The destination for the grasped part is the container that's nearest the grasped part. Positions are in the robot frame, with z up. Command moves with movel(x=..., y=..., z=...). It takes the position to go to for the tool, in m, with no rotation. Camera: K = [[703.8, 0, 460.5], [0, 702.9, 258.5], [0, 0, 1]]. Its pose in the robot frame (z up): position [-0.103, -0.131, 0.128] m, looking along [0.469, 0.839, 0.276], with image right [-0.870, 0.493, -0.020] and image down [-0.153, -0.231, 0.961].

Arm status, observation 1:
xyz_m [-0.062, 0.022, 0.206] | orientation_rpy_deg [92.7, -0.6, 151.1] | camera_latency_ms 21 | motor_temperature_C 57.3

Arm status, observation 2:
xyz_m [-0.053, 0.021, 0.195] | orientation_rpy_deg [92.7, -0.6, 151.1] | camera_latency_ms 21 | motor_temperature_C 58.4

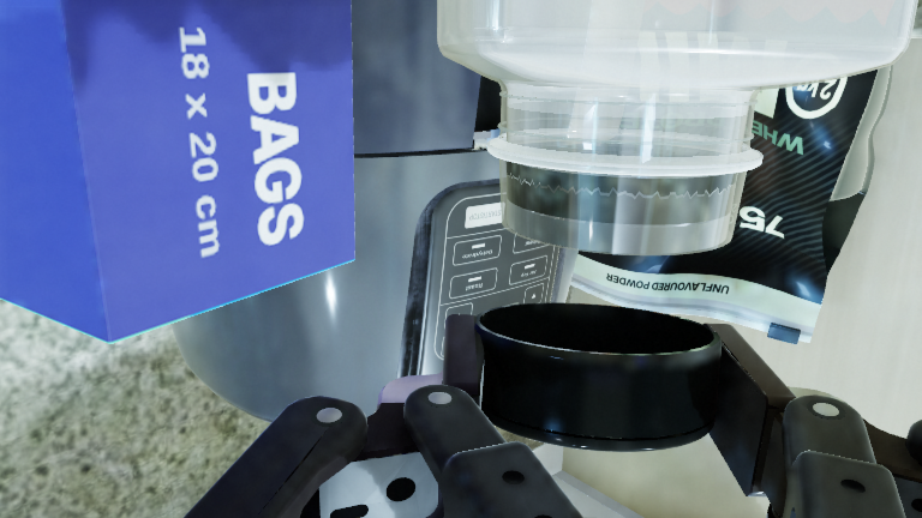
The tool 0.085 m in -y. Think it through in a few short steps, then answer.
Now at [-0.053, 0.021, 0.195]
Move by [0.000, -0.085, 0.000]
x: -0.053 + 0.000 = -0.053
y: 0.021 - 0.085 = -0.064
z: 0.195 + 0.000 = 0.195
=> movel(x=-0.053, y=-0.064, z=0.195)
